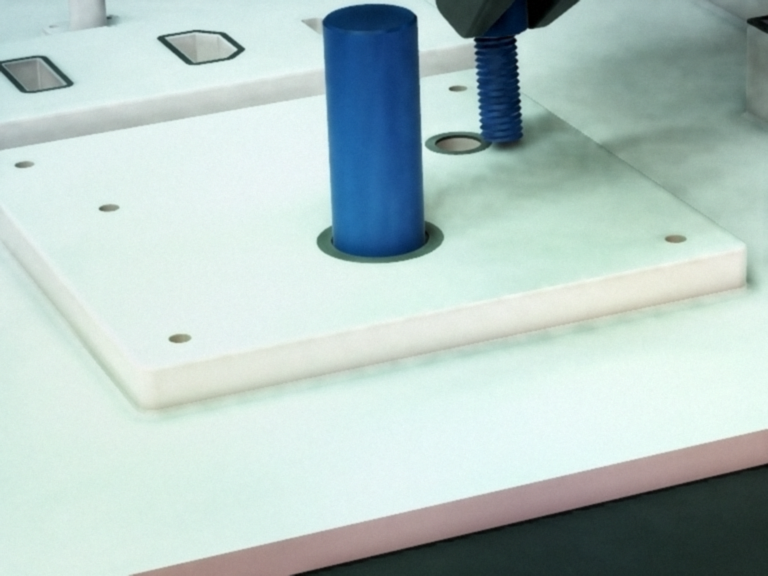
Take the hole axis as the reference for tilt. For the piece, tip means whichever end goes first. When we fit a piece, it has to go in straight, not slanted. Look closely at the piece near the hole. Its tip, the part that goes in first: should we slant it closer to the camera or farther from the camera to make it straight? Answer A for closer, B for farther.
B

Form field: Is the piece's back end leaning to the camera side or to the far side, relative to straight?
The back end leans 7° to the far side.

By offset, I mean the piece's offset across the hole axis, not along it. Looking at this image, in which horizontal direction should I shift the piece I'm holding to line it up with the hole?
To the left.

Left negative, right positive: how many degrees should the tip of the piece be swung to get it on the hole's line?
-2°

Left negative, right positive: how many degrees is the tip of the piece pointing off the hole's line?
2°

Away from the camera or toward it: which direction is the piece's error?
Toward the camera.
